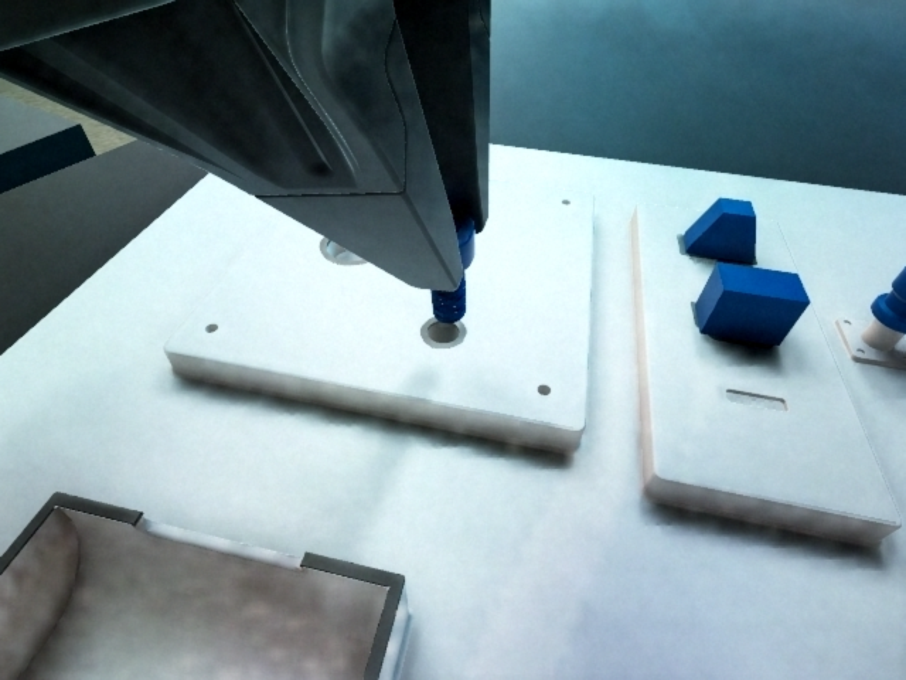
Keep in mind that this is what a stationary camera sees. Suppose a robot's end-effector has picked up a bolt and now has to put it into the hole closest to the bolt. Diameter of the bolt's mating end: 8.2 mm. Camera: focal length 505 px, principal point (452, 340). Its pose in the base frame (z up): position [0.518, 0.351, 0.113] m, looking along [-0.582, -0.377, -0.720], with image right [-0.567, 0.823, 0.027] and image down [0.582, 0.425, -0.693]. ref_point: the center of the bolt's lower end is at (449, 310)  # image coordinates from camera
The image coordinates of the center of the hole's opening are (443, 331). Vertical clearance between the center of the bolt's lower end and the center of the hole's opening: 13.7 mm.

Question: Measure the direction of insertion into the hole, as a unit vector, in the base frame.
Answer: [0.00, 0.00, -1.00]
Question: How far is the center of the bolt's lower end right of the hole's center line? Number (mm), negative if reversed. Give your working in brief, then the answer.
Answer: Lower end at (449, 310), hole at (443, 331)
Gap along the axis ≈ 13.7 mm
Pushed straight in, it lands at (448, 348)
Its miss has a component of 5.6 px right
Scale that way ≈ 3.71 px/mm
Offset = 5.6 / 3.71 = 1.5 mm
Final answer: +1.5
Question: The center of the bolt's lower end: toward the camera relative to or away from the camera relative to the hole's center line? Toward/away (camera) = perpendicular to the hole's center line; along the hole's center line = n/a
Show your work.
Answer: Lower end at (449, 310), hole at (443, 331)
Gap along the axis ≈ 13.7 mm
Pushed straight in, it lands at (448, 348)
Its miss has a component of 16.5 px toward the camera
Scale that way ≈ 2.68 px/mm
Offset = 16.5 / 2.68 = 6.2 mm
Final answer: toward
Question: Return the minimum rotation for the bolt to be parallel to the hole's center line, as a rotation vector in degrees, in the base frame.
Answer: [4, -12, 0]
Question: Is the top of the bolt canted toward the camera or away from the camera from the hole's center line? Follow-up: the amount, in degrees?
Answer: toward, 12°
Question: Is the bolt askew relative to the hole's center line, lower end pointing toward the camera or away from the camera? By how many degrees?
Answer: away, 12°
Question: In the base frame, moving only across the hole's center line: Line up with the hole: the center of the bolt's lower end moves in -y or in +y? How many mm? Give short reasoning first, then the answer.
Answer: Move right ≈ -1.5 mm, along [-0.56, 0.83, 0.00]
Move away from the camera ≈ 6.2 mm, along [-0.83, -0.56, 0.00]
y: -1.5 × 0.83 + 6.2 × -0.56 = -4.7 mm
Final answer: -y, 4.7 mm
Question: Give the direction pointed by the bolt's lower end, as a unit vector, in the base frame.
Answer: [-0.21, -0.06, -0.98]
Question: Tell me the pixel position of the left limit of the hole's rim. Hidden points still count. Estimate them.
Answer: (427, 331)
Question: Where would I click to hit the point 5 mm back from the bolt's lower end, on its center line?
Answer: (448, 298)
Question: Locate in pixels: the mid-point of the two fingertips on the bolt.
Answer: (450, 250)
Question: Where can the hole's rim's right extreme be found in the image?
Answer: (459, 332)
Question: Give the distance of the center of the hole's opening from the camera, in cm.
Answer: 13.8 cm
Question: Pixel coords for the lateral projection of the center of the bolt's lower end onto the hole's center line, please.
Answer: (444, 293)
